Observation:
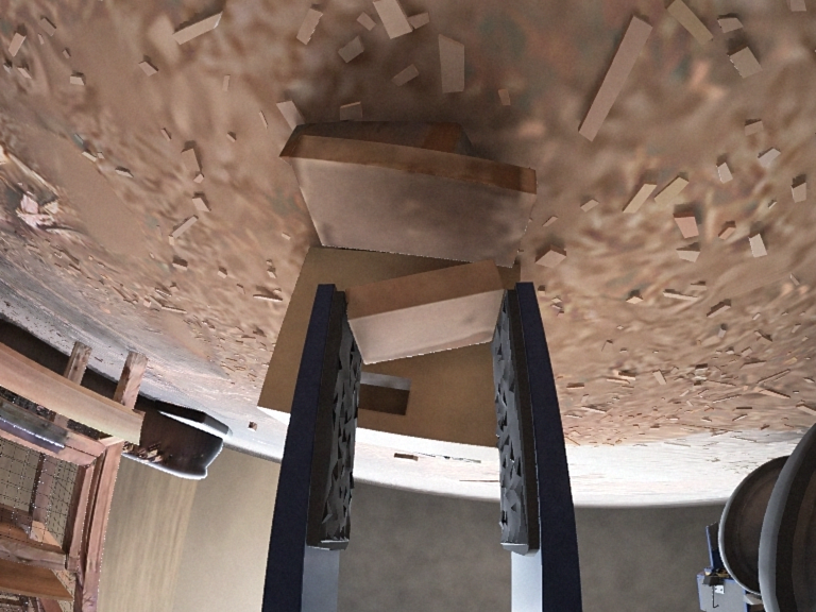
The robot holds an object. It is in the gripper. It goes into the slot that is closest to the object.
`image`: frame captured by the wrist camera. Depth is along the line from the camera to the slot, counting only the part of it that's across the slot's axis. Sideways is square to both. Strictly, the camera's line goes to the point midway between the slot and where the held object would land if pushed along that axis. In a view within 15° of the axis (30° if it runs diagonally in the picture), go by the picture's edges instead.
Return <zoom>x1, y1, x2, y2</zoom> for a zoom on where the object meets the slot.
<zoom>180, 40, 680, 540</zoom>
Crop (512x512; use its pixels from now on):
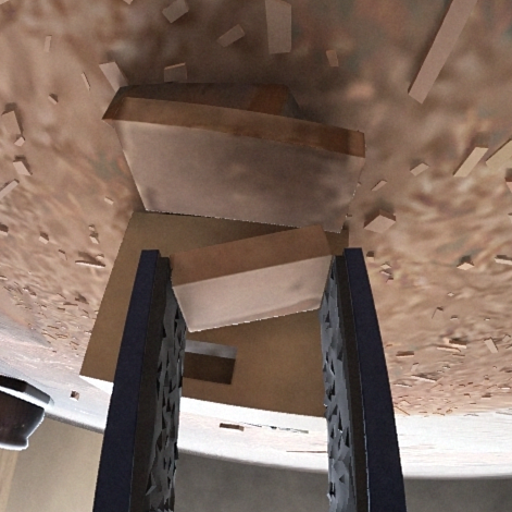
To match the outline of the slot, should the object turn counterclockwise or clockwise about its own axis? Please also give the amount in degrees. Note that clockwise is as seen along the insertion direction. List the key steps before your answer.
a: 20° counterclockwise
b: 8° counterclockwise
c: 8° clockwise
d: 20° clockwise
Across its leading end, its midline runs from (189, 320) to (316, 294)
Matched to the slot, that would run from (190, 300) to (317, 314)
So it's rolled about 20° counterclockwise
Final answer: d
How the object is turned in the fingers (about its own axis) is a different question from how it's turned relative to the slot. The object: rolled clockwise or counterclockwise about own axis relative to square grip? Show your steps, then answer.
Across its leading end, its midline runs from (189, 320) to (316, 294)
Square in the fingers, that would run from (188, 309) to (318, 304)
So it's rolled about 10° counterclockwise
Final answer: Counterclockwise
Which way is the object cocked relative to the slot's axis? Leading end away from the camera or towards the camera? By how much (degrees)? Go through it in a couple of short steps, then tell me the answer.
If it were straight, the object would be seen about 24° from end-on
It's seen about 27° from end-on
Its rear end leans 27 - 24 = 3° away from the camera, so its leading end points towards the camera
Final answer: 3° towards
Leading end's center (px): (252, 307)
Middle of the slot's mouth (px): (175, 356)
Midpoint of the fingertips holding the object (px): (252, 286)
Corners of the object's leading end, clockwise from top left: (187, 306), (312, 281), (320, 308), (190, 334)
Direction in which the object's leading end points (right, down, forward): [0.12, 0.52, 0.85]
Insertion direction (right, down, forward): [0.11, 0.48, 0.87]
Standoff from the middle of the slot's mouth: 25.9 mm
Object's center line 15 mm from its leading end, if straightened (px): (247, 280)
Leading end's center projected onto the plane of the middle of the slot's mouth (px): (258, 341)
